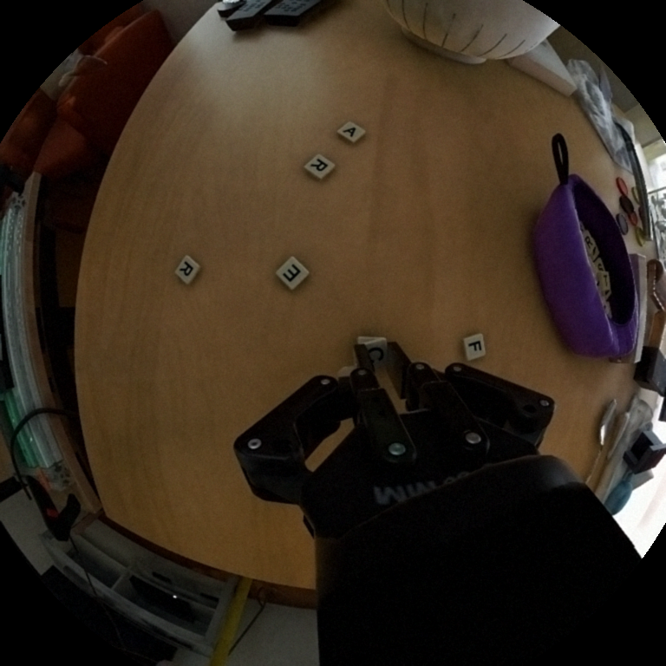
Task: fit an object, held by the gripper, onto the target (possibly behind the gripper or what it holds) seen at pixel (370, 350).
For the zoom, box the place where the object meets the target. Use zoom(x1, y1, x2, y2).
zoom(320, 310, 420, 410)
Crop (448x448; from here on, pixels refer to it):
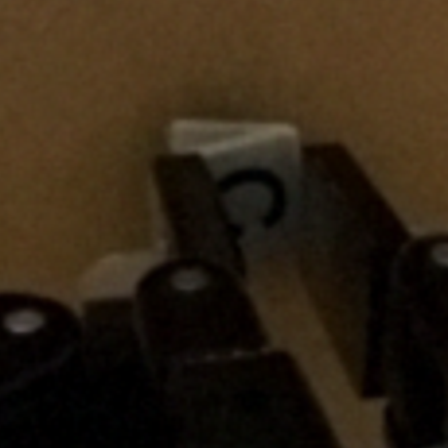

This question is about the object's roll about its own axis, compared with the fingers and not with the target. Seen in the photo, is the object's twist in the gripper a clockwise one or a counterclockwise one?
It's a counterclockwise twist.

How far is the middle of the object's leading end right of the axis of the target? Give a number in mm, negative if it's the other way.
0.2

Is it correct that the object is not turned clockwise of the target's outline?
Yes

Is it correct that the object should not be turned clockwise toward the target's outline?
No

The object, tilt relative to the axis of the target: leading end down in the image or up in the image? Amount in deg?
Unclear from this view: somewhere between 33.0° up and 3.0° down. A closer look or another angle would help.

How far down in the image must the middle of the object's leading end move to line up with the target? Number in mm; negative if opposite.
0.1

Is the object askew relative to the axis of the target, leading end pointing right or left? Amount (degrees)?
Hard to tell from this view: probably between 17.0° left and 19.0° right. A closer look or another angle would help.

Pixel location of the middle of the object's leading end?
(242, 195)

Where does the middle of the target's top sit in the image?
(226, 181)

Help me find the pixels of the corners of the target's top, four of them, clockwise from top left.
(170, 121), (286, 125), (279, 239), (165, 236)

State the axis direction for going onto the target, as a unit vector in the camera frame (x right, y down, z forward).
[0.02, -0.06, 1.00]

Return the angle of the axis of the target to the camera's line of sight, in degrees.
10.3°

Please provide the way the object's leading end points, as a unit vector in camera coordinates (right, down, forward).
[-0.04, -0.25, 0.97]

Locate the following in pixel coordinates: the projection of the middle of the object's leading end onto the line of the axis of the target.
(240, 196)

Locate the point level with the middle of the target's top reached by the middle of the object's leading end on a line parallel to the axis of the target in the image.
(227, 180)
